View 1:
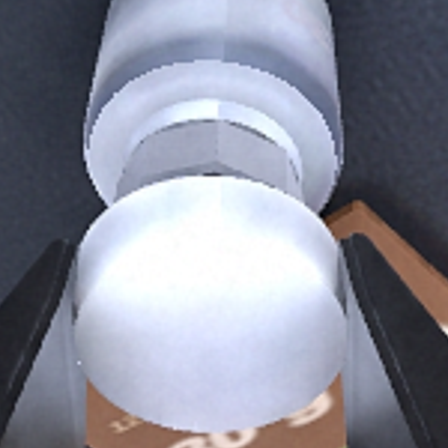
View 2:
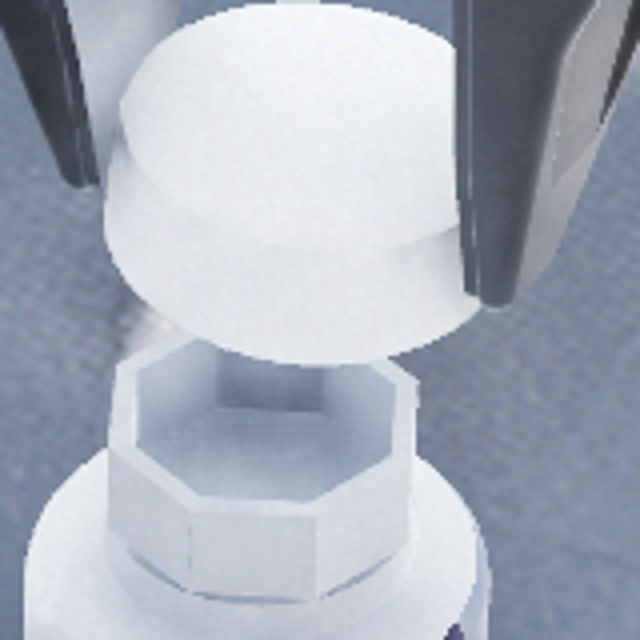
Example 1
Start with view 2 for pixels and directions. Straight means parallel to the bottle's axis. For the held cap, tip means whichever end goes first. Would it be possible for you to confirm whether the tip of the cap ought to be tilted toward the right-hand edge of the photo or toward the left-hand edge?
It ought to be tilted toward the right-hand edge.
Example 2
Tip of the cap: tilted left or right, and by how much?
Left by 4°
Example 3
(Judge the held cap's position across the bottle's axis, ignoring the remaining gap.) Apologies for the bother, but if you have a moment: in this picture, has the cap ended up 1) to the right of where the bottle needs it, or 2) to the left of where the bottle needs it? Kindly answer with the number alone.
1
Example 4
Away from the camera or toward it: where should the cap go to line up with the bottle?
Toward it
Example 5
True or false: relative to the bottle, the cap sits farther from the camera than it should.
True
